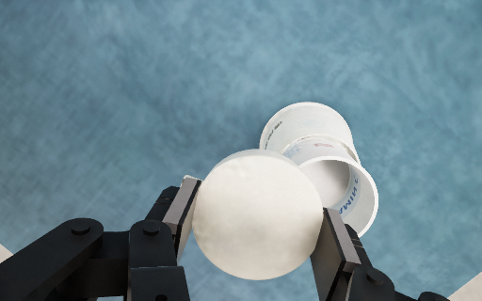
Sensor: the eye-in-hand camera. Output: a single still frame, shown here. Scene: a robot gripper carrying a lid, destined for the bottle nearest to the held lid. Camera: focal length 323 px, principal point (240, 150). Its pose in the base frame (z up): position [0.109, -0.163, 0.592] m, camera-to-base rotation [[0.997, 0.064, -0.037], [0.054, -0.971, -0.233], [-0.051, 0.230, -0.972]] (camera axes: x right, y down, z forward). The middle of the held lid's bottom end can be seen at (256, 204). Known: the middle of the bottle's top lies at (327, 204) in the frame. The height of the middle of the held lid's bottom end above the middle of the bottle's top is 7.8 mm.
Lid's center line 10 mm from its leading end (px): (256, 212)
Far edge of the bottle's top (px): (338, 248)
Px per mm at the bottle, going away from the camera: 1.9
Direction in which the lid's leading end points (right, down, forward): [0.03, -0.18, 0.98]
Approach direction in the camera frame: [0.05, -0.23, 0.97]
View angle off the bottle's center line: 25°
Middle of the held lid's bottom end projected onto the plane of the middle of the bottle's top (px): (256, 198)

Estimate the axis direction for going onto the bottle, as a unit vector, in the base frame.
[0.00, 0.00, -1.00]

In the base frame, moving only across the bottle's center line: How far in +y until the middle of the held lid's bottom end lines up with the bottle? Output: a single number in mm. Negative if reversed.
-0.3

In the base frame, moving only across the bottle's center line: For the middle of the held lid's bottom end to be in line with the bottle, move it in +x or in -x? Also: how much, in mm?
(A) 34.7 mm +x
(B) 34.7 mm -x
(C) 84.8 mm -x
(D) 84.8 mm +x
A

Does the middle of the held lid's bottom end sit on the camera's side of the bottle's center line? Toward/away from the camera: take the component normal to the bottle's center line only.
Yes

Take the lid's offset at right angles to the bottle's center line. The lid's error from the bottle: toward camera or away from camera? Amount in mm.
Toward camera, 11.6 mm.

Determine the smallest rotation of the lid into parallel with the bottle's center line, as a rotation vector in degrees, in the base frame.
[3, -1, 0]

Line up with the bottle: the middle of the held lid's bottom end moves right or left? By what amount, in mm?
Right, 32.7 mm

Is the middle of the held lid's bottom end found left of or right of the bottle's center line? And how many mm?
Left, 32.7 mm
